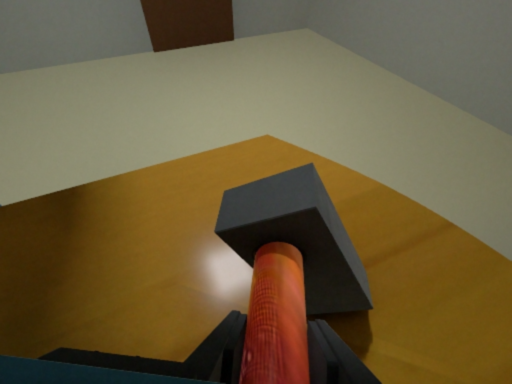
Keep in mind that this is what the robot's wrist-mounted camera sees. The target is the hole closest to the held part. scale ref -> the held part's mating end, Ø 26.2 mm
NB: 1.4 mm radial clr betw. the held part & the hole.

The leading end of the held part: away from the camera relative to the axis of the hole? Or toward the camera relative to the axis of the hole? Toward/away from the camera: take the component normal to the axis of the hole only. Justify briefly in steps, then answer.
Leading end at [278, 258], hole at [278, 256]
Gap along the axis ≈ 3.4 mm
Pushed straight in, it lands at [278, 252]
Its miss has a component of 3.9 px toward the camera
Scale that way ≈ 0.9 px/mm
Offset = 3.9 / 0.9 = 4.3 mm
Answer: toward
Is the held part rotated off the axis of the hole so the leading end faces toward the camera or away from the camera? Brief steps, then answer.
If it were straight, the held part would be seen about 61° from end-on
It's seen about 48° from end-on
Its back end leans 61 - 48 = 13° toward the camera, so its leading end points away from the camera
Answer: away
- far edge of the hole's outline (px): [278, 268]
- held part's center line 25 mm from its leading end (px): [277, 298]
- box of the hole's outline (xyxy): [253, 243, 304, 268]
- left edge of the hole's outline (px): [253, 255]
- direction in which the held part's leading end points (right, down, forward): [0.09, -0.56, 0.82]
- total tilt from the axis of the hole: 13 degrees
